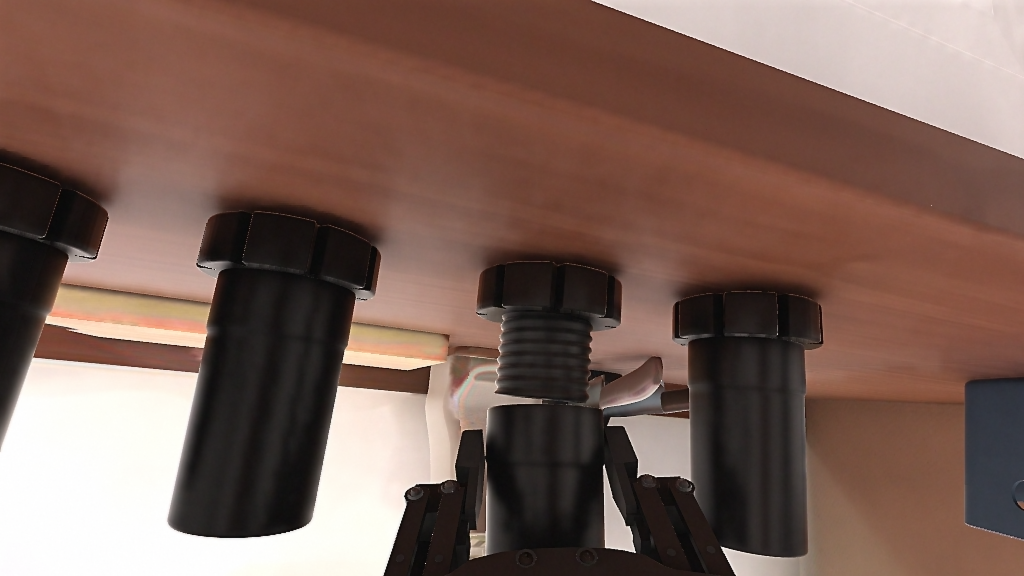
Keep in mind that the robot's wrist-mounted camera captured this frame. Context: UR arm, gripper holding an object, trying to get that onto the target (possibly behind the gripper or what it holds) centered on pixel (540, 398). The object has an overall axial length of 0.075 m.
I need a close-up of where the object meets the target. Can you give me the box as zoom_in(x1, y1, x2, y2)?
zoom_in(420, 336, 660, 576)
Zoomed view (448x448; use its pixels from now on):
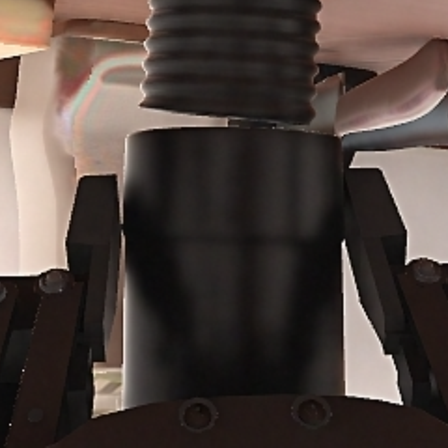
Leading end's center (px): (232, 137)
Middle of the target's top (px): (224, 117)
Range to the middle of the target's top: 18.7 cm
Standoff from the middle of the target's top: 0.38 cm
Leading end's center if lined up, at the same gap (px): (222, 136)
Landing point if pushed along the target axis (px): (234, 118)

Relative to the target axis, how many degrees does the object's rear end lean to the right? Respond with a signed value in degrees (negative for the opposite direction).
4

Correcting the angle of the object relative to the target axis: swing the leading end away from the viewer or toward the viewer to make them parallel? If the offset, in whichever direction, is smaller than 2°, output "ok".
Toward

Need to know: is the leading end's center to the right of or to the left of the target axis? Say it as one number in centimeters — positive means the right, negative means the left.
0.20

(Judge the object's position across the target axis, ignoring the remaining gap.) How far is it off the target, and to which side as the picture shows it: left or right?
2.0 mm to the right
